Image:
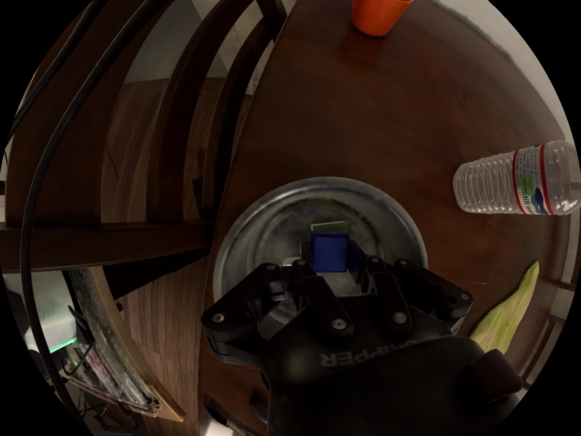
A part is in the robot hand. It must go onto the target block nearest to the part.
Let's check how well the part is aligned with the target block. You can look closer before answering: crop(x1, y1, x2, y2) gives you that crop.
crop(260, 210, 360, 310)
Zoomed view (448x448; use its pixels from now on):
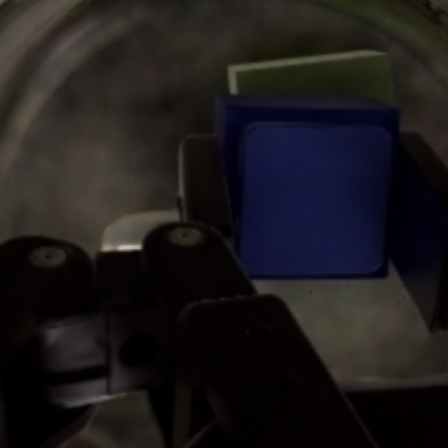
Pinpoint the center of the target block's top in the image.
(321, 140)
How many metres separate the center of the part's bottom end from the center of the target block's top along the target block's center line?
Hard to tell when looking along the axis: about 0.000 to 0.018 m. A side view would help.
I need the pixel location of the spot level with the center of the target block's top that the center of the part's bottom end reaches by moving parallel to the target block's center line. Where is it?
(289, 172)
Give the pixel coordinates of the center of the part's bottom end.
(290, 174)
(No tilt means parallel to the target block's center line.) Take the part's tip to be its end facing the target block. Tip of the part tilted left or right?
Left
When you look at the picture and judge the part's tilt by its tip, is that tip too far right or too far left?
The tip is too far left.
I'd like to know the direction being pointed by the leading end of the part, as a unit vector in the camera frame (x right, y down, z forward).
[-0.02, -0.04, 1.00]
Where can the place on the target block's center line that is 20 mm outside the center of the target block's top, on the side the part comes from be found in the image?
(340, 157)
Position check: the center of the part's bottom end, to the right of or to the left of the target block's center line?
Left
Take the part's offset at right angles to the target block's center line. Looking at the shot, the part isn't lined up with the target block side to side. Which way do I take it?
Right
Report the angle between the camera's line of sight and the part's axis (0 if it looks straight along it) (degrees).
16°
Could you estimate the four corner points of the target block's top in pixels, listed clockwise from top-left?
(234, 70), (391, 52), (402, 207), (249, 227)
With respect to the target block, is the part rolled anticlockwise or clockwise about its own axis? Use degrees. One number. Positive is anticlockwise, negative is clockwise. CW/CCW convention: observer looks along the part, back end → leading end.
-8
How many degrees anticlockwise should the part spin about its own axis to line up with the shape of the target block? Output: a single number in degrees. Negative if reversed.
8
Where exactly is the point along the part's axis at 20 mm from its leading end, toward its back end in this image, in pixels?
(311, 196)
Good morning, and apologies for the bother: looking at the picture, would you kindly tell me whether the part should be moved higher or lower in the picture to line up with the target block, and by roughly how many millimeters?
Higher, by 6 mm
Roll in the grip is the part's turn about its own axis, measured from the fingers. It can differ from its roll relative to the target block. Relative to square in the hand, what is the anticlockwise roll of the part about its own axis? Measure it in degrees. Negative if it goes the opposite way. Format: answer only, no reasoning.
-1
